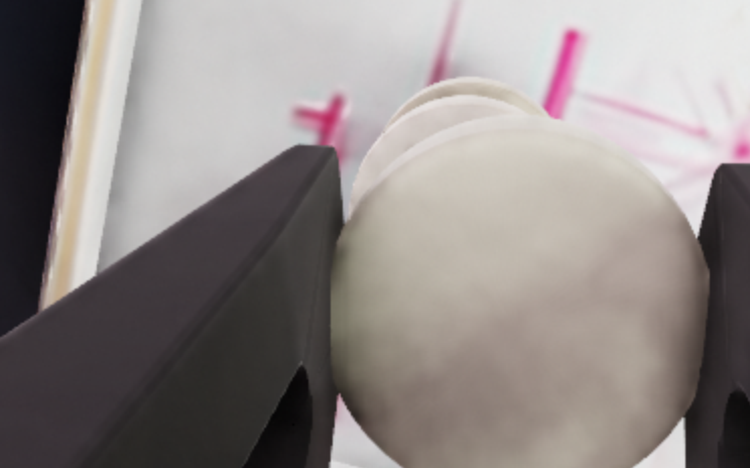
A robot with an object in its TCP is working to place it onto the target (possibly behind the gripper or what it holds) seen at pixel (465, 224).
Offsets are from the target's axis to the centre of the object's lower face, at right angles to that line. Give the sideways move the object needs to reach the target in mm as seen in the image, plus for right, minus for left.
-4.9 mm
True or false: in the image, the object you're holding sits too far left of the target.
False
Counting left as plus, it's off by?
-4.9 mm
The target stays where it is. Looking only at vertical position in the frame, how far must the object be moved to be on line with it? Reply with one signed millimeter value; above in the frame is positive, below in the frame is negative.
-2.9 mm
